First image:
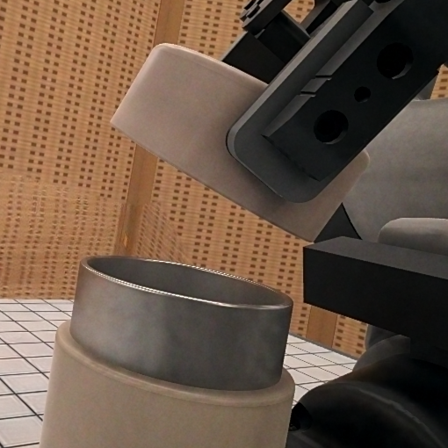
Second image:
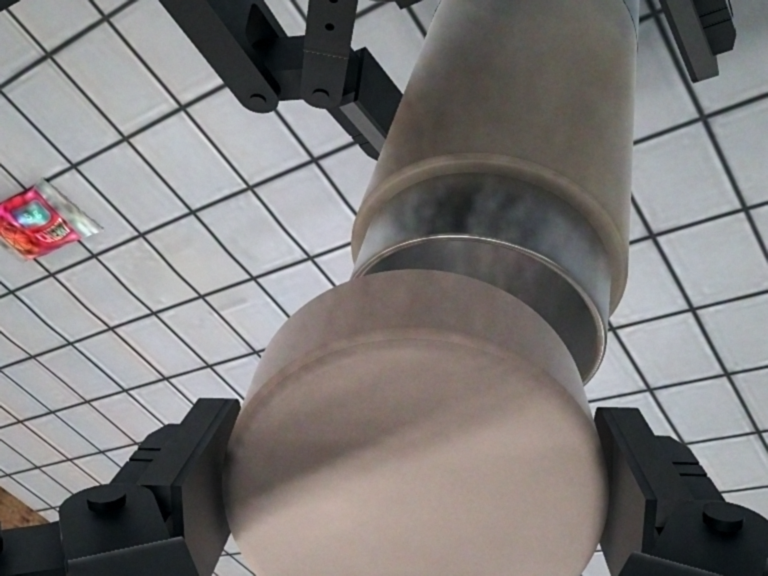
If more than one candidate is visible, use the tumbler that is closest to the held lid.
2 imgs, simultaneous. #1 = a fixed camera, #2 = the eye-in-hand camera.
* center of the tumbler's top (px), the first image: [182, 276]
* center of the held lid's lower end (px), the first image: [206, 179]
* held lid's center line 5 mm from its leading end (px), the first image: [215, 164]
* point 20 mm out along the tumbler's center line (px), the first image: [193, 204]
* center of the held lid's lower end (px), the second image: [416, 422]
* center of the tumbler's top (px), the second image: [470, 334]
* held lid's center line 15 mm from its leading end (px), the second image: [414, 469]
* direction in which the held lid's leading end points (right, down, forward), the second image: [0.05, -0.41, 0.91]
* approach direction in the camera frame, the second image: [0.22, -0.70, 0.68]
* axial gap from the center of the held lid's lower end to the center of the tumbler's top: 27.4 mm
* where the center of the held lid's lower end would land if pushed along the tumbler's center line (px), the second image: [441, 318]
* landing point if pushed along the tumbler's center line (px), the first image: [190, 274]

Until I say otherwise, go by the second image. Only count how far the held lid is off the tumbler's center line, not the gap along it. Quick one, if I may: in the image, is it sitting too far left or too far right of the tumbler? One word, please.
left

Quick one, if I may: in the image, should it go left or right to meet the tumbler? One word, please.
right

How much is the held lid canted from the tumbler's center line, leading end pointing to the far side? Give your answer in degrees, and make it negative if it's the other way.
23

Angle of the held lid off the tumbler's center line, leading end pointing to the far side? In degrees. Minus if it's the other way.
23

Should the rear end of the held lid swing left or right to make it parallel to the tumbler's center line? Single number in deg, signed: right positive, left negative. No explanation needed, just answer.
-7

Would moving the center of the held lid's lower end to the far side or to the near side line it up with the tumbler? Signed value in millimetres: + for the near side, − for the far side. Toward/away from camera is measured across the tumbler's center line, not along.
-3.0

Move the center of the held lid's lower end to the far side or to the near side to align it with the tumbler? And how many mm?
3.0 mm to the far side
